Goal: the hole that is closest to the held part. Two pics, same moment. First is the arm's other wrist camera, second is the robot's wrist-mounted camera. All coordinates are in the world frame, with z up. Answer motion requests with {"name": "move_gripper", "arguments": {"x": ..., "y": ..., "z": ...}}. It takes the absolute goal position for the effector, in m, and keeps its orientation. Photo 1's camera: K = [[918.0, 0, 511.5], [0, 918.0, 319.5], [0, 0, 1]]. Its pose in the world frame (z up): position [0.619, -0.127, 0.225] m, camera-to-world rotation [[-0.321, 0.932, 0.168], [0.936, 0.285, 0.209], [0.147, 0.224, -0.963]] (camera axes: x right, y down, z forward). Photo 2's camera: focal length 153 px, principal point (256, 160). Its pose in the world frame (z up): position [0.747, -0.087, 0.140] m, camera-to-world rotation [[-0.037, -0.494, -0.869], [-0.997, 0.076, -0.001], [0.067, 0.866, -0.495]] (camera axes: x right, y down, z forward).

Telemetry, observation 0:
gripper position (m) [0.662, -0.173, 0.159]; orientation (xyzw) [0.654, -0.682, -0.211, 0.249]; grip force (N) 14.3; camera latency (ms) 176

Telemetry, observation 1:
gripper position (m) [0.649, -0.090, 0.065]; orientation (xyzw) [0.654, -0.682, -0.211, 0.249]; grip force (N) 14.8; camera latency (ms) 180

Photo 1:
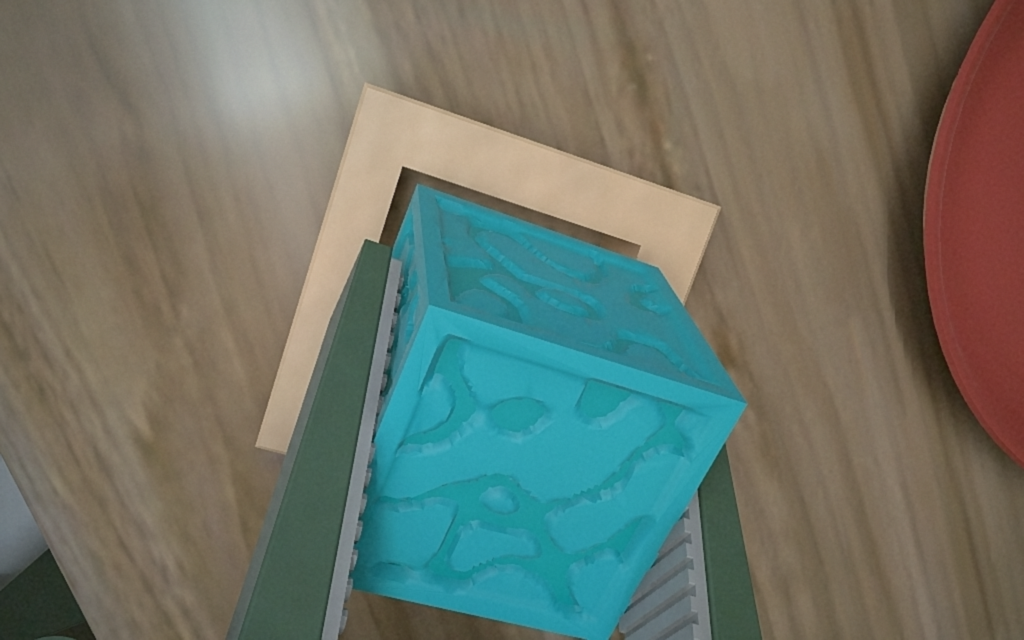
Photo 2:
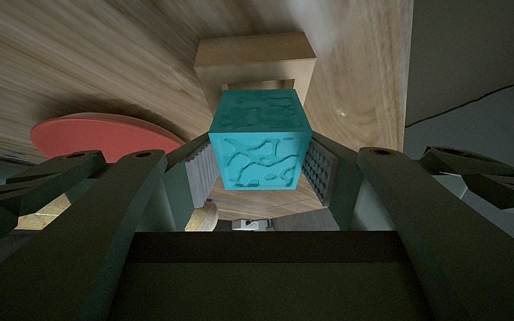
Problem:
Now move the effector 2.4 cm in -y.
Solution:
{"name": "move_gripper", "arguments": {"x": 0.649, "y": -0.114, "z": 0.065}}
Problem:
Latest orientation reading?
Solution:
[0.654, -0.682, -0.211, 0.249]
